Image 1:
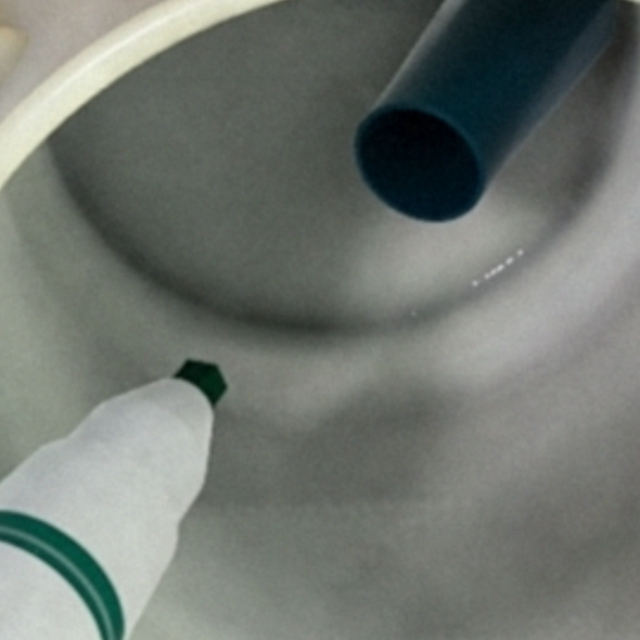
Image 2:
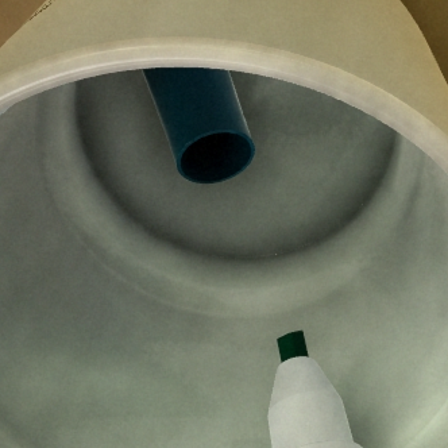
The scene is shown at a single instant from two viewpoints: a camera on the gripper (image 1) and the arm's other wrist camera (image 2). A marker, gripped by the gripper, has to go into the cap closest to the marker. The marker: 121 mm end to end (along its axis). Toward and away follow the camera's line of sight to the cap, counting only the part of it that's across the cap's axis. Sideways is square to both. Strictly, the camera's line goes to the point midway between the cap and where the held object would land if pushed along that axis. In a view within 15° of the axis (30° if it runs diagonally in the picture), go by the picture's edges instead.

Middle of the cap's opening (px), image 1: [418, 163]
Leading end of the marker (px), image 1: [205, 367]
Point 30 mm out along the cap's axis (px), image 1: [288, 335]
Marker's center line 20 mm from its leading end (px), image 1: [113, 482]
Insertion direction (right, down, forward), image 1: [0.51, -0.61, 0.60]
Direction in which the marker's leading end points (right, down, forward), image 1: [0.47, -0.54, 0.70]
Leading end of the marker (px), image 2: [291, 329]
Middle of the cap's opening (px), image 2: [216, 157]
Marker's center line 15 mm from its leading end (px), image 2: [307, 408]
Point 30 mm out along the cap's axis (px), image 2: [263, 293]
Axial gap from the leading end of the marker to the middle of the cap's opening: 35 mm
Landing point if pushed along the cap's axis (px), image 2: [235, 175]
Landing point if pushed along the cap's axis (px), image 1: [359, 170]
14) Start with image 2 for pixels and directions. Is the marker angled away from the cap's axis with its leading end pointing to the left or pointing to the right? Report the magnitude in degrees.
7° right
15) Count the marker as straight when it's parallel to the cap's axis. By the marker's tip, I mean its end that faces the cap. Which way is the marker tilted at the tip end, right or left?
Right
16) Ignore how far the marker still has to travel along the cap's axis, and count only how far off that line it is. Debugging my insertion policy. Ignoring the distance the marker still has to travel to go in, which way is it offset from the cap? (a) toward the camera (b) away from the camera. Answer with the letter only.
b
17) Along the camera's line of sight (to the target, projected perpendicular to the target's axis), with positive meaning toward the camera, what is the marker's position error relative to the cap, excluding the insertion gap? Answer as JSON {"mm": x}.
{"mm": -7}
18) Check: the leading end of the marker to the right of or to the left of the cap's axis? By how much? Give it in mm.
2 mm right
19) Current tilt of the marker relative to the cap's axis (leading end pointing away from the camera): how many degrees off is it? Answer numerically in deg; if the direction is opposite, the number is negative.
4
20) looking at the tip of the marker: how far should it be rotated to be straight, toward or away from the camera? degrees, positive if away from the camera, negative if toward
-4°
